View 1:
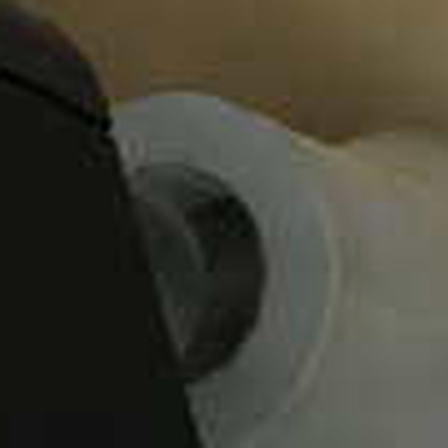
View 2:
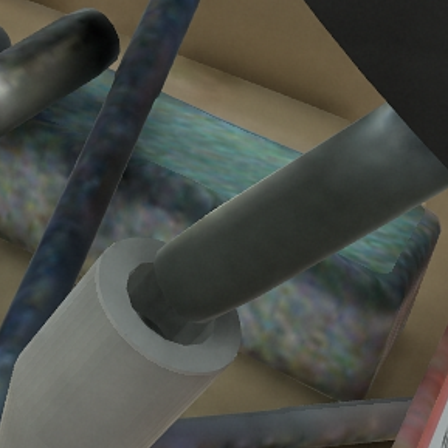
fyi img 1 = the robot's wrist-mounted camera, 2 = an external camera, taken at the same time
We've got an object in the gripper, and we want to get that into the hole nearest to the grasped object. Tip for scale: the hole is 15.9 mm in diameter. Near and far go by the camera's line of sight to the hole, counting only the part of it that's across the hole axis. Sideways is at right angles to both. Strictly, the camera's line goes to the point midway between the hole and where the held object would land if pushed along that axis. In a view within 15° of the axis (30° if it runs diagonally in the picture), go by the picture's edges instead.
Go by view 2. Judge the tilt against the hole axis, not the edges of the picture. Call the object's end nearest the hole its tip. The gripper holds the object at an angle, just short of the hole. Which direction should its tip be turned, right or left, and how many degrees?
Right, 14 degrees
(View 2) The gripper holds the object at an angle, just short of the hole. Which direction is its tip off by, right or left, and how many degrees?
Left, 14 degrees
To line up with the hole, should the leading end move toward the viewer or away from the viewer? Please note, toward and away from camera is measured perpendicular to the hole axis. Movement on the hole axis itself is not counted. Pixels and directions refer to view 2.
Toward
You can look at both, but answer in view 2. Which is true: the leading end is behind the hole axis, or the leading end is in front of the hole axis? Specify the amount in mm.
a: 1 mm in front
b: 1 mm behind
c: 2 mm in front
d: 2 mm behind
d
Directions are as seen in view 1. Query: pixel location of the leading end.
[147, 298]
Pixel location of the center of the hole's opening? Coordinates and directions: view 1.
[164, 273]
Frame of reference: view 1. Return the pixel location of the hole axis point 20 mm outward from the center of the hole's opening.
[18, 222]
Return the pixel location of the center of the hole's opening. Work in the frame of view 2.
[171, 303]
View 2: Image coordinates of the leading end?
[178, 288]
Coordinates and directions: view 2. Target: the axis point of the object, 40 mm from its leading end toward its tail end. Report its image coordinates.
[384, 164]
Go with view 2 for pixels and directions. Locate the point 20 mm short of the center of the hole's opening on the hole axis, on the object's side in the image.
[242, 223]
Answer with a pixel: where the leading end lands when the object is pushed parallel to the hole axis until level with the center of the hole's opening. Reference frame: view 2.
[172, 294]
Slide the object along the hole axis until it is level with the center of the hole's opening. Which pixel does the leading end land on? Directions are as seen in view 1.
[158, 301]
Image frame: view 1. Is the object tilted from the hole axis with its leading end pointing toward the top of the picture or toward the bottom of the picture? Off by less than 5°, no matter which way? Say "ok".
ok
